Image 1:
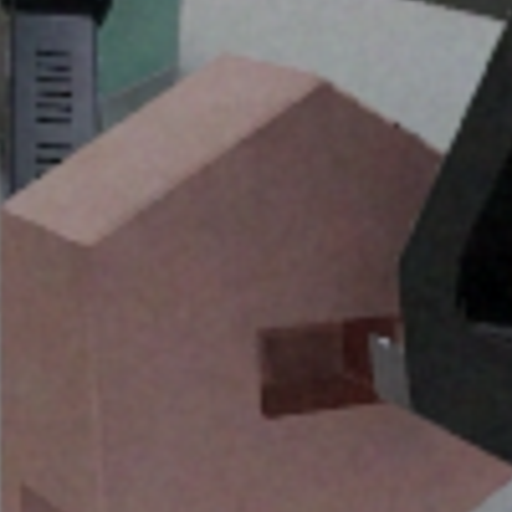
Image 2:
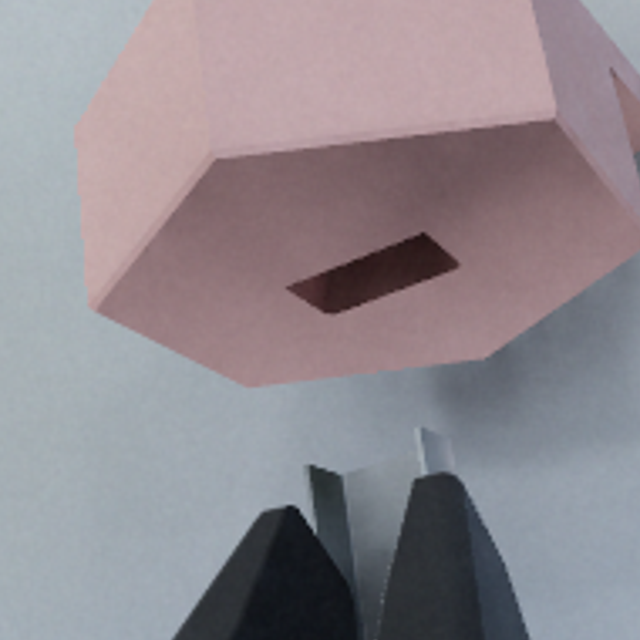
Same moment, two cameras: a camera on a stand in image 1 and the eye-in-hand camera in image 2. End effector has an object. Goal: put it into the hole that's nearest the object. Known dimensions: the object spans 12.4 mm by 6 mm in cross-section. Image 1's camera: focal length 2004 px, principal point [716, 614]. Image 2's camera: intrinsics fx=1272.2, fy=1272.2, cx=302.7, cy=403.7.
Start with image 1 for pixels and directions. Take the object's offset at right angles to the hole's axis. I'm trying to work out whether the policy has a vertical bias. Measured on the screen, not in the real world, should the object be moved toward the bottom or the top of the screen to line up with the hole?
Bottom
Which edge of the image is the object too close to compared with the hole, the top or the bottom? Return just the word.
top
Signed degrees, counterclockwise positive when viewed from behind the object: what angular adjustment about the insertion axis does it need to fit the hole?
-6
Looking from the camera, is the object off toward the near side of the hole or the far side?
Near side
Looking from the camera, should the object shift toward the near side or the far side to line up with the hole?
Far side
